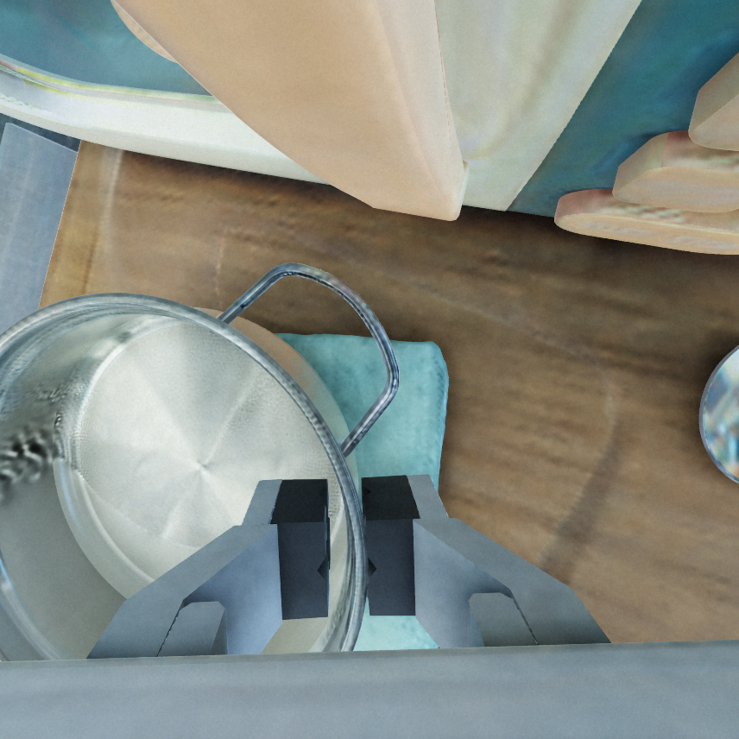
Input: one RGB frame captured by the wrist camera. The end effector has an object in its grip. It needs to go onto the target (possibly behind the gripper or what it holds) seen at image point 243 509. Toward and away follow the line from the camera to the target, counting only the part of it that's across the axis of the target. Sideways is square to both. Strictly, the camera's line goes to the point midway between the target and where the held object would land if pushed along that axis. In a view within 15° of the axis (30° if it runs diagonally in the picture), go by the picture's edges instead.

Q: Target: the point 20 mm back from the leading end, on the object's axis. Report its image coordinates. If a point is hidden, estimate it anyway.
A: (157, 506)
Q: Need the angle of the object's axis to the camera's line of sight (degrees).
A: 39
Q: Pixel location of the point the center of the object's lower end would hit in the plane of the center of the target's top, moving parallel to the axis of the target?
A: (220, 453)
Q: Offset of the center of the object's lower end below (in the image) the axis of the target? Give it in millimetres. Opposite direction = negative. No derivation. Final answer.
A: -17.0
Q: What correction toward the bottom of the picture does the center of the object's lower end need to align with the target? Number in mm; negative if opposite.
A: 17.0
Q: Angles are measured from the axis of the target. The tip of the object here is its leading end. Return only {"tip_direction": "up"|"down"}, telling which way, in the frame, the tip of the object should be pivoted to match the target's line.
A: {"tip_direction": "down"}
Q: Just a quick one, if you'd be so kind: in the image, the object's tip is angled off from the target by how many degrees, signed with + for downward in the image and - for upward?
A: -7°
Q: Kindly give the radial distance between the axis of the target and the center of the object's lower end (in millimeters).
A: 17.4
